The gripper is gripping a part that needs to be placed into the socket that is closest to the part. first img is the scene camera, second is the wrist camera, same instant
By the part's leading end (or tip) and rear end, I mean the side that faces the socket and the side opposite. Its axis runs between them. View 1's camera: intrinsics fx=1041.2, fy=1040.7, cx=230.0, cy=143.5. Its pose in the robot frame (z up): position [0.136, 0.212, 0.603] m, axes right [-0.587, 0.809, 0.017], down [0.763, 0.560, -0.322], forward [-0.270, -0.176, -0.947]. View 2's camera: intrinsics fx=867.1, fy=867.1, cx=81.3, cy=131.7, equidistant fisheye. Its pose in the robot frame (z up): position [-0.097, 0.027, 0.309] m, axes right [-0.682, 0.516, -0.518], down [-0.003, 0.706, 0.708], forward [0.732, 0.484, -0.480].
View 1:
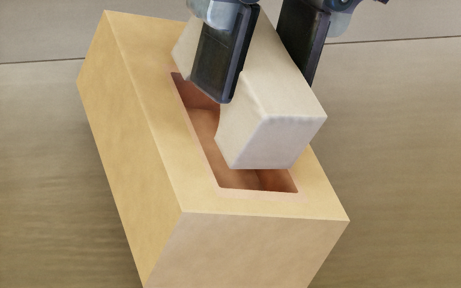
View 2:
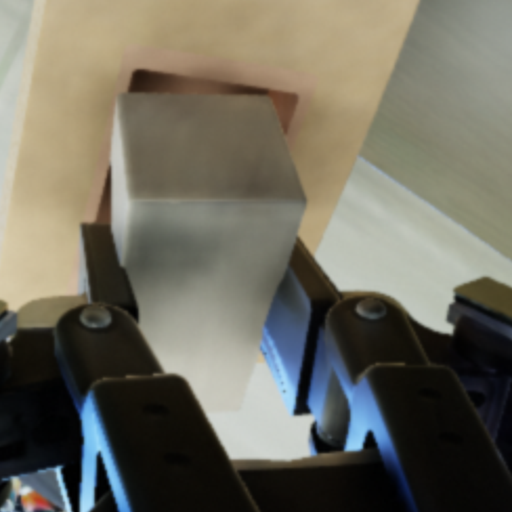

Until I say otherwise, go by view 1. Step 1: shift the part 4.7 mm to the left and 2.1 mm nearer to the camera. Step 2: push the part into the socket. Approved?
Not yet. That move goes the wrong way. Swing the part's rear end 4° to the left and 3° further from the camera, pivoting on its leading end. Roll it 8° clockwise, as seen from its rear end. Shift the part 4.7 mm to the right and 2.1 mm nearer to the camera. Then slide it straight in.
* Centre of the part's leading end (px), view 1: [228, 110]
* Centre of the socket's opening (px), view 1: [232, 130]
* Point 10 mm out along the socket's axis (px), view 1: [242, 111]
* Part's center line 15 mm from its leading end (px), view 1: [246, 82]
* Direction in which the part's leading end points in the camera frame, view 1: [-0.44, 0.67, 0.60]
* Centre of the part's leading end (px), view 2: [174, 213]
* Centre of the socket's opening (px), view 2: [178, 213]
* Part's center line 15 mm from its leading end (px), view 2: [184, 267]
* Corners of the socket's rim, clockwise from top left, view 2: [133, 67], [300, 94], [212, 326], [72, 312]
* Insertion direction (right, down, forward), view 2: [-0.03, -0.55, 0.83]
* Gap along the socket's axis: 6.2 mm
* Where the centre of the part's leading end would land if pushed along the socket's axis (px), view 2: [171, 195]
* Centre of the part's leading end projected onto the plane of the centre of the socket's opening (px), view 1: [222, 122]
